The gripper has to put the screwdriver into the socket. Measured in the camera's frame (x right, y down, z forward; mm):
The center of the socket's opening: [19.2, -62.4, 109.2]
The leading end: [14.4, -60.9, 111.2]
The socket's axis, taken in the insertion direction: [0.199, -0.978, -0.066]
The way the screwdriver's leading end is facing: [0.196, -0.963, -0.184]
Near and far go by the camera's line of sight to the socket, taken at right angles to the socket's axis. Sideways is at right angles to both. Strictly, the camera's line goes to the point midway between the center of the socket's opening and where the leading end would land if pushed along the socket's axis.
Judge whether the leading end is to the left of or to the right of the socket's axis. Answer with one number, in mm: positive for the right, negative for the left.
-4.4
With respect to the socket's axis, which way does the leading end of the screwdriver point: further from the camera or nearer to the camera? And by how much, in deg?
nearer, 7°
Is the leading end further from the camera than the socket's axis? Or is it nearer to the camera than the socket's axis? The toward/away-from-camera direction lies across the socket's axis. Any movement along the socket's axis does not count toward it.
further
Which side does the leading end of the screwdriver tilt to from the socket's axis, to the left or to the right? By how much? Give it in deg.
0°
